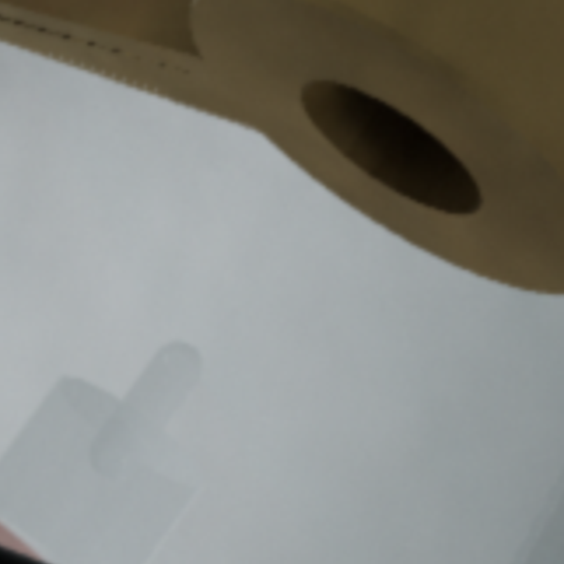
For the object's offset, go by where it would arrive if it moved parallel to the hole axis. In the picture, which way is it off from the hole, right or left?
left
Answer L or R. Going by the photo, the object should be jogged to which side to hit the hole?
R
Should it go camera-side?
Yes.
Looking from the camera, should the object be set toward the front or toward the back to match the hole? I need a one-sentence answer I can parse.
It should be set toward the front.
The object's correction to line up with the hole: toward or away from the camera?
Toward
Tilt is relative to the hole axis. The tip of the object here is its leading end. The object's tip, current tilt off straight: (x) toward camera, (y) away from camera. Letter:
y
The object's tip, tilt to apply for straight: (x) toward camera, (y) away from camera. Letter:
x
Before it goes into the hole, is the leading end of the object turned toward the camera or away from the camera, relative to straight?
away
